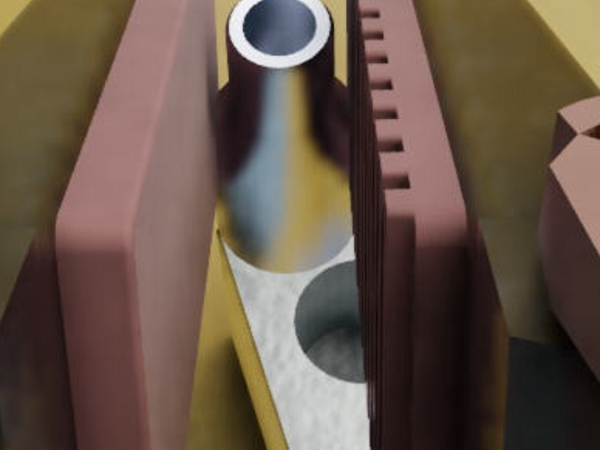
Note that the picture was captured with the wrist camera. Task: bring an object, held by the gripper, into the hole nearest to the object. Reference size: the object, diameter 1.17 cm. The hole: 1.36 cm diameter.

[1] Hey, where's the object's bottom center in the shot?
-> (287, 213)

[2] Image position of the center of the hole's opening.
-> (363, 320)

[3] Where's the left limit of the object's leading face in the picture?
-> (216, 214)

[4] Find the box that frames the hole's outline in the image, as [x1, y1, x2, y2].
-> [294, 259, 433, 383]

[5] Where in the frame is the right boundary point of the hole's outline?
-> (433, 320)

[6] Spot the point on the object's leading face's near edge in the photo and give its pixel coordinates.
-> (286, 276)

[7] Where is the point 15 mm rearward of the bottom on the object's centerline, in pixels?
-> (283, 110)

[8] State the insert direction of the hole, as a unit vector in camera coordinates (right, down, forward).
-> [0.05, 0.42, 0.90]

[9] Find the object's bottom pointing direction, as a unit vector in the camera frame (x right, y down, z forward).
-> [0.04, 0.41, 0.91]

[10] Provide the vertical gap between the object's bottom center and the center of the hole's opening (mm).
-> 23

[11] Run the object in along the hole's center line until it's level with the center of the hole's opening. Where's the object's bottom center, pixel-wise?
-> (293, 337)

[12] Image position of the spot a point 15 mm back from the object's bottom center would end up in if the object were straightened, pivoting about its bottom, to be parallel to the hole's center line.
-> (282, 109)

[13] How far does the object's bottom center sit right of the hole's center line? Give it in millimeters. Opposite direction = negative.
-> -7

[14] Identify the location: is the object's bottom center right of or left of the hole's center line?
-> left

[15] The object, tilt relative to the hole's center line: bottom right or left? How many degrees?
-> 0 degrees

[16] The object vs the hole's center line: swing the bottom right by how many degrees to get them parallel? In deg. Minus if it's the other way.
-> 0
